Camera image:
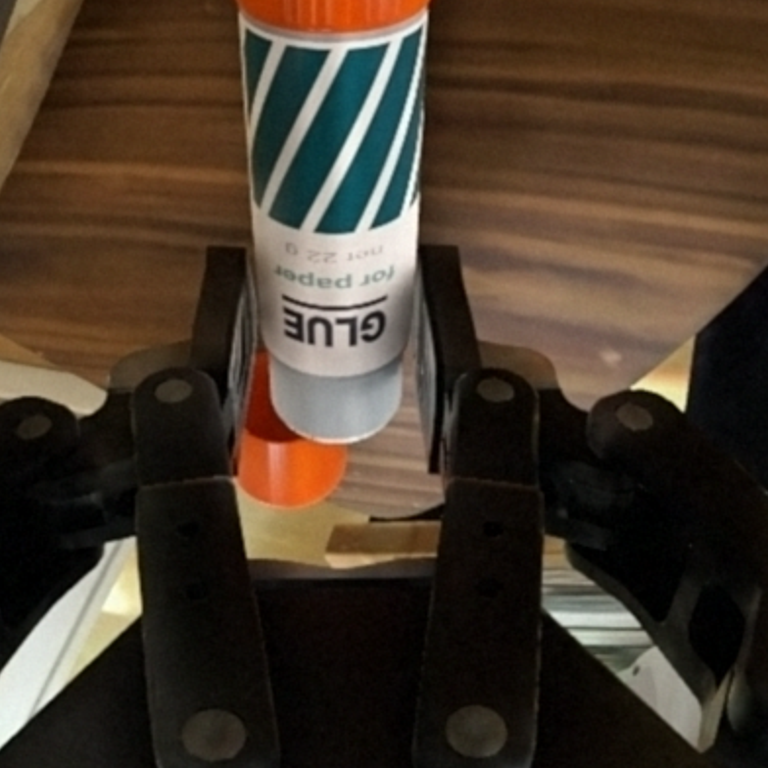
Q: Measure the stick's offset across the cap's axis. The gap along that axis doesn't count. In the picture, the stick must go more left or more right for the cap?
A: More left
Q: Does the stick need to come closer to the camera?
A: No.
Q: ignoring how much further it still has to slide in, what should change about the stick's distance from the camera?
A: make it farther
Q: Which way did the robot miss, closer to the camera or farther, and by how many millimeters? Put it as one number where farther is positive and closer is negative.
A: -17.2 mm
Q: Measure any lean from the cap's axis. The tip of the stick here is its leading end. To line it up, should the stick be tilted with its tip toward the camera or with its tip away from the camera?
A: Tilt it 5° with its tip away from the camera.
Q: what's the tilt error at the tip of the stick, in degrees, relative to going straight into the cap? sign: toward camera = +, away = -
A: +5°
